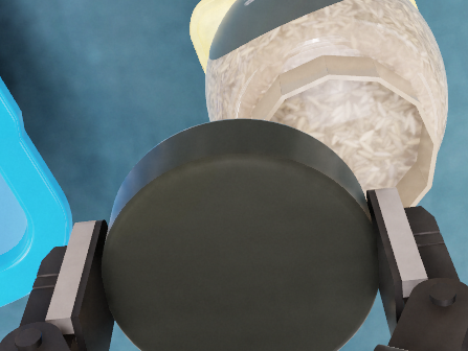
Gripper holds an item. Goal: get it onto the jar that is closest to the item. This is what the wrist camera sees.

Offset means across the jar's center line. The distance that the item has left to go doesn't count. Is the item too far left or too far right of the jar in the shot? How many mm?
Left, 30.2 mm
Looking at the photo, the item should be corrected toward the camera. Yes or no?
No
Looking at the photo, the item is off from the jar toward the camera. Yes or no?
Yes
